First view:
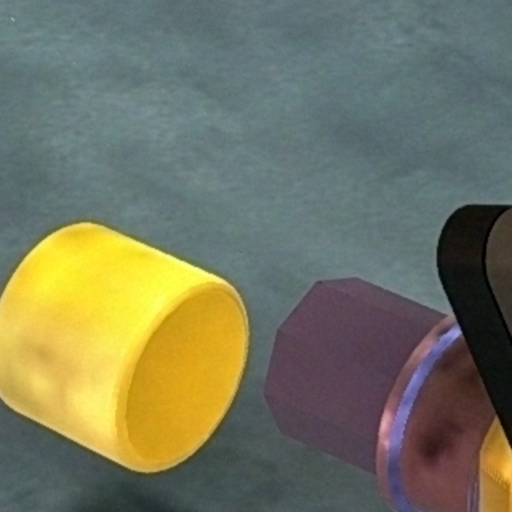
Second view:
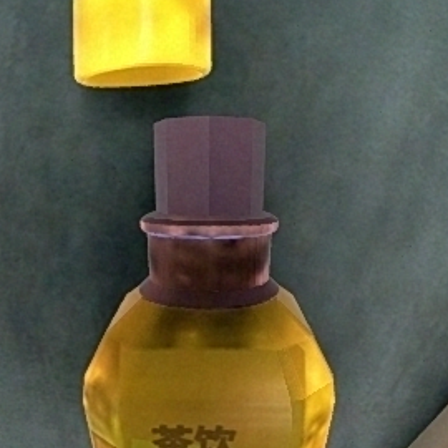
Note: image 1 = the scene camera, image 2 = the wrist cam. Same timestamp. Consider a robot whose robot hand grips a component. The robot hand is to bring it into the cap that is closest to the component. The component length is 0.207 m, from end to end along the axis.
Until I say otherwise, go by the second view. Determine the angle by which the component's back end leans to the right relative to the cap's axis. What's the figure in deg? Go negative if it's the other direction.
0
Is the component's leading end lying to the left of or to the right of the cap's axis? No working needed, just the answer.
right
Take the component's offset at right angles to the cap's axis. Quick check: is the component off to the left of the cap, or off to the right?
It's off to the right.
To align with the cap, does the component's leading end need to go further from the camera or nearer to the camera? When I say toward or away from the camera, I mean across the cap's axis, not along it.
further
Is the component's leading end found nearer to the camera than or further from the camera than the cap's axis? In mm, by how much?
nearer, 2.6 mm
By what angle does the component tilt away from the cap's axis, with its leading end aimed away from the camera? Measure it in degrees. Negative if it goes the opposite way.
1
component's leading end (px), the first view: [317, 354]
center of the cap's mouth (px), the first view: [185, 377]
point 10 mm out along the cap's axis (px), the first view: [240, 403]
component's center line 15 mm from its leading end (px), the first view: [400, 391]
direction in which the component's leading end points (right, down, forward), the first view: [-0.80, -0.35, 0.49]
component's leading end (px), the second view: [209, 120]
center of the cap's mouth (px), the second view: [142, 77]
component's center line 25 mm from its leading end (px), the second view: [209, 222]
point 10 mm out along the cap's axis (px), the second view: [143, 116]
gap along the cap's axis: 11.9 mm
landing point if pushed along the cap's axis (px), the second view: [209, 73]
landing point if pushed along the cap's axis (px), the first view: [252, 324]
